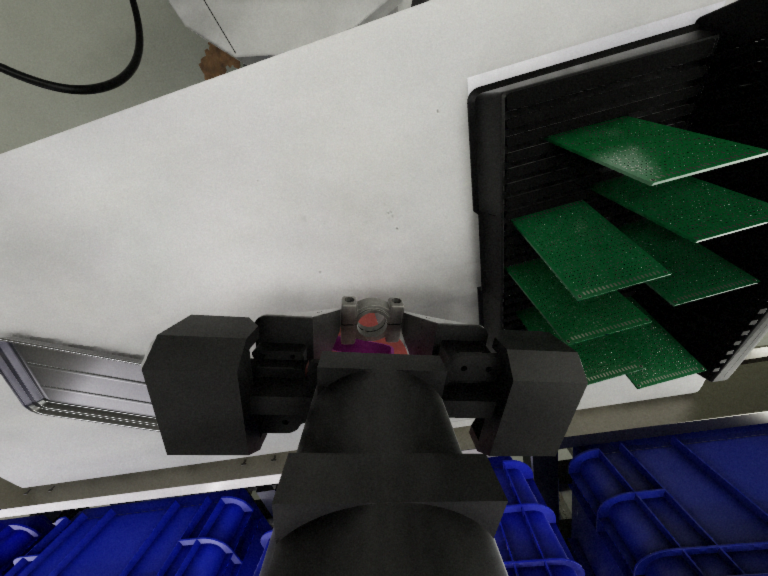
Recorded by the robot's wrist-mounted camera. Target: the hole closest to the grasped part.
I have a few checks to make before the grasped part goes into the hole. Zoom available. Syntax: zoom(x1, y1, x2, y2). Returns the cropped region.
zoom(300, 260, 440, 400)
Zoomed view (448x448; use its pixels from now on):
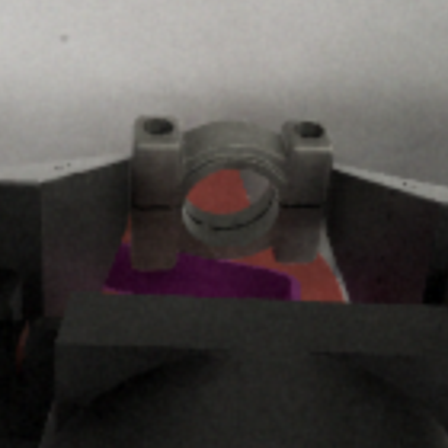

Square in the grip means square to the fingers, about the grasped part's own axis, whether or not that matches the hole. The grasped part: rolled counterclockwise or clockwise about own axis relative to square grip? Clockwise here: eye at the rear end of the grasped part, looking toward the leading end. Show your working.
Across its leading end, its midline runs from (130, 256) to (309, 251)
Square in the fingers, that would run from (131, 249) to (311, 258)
So it's rolled about 7° counterclockwise
So: counterclockwise

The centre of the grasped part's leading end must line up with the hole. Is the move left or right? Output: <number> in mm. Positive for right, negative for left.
-3.3

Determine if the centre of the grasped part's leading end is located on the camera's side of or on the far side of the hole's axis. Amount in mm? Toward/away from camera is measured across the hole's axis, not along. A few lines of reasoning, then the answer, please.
Leading end at (222, 254), hole at (201, 280)
Gap along the axis ≈ 15.6 mm
Pushed straight in, it lands at (209, 296)
Its miss has a component of 13.2 px towards the camera
Scale that way ≈ 2.55 px/mm
Offset = 13.2 / 2.55 = 5.2 mm
So: 5.2 mm to the camera's side

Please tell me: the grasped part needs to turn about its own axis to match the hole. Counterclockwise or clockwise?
clockwise

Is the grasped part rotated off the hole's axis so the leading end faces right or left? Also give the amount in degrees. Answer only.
9 degrees right

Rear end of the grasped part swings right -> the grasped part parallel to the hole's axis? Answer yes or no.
yes
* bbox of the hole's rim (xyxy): [102, 241, 293, 321]
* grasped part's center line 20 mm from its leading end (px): (228, 192)
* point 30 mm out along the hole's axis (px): (226, 196)
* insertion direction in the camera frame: [-0.26, 0.85, 0.46]
